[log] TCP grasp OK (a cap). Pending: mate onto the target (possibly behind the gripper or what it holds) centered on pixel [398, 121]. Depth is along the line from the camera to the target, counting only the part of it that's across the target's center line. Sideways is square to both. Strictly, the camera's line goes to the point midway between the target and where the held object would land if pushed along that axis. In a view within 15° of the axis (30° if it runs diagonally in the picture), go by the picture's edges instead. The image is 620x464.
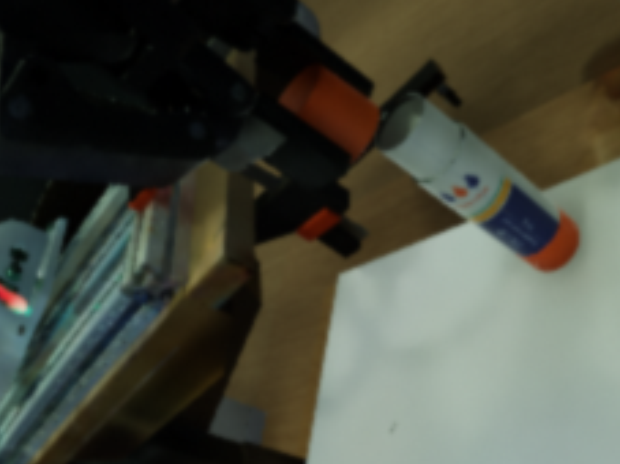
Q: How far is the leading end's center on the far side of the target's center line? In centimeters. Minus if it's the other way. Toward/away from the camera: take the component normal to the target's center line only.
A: 0.1
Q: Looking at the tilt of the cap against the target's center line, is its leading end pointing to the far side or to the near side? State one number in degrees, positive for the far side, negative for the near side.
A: -2
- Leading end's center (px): (352, 137)
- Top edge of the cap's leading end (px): (376, 104)
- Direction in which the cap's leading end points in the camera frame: [0.73, 0.47, 0.50]
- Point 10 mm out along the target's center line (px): (377, 105)
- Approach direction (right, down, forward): [0.71, 0.46, 0.53]
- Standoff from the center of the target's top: 1.0 cm
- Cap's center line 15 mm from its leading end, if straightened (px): (318, 113)
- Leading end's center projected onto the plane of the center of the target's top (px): (374, 152)
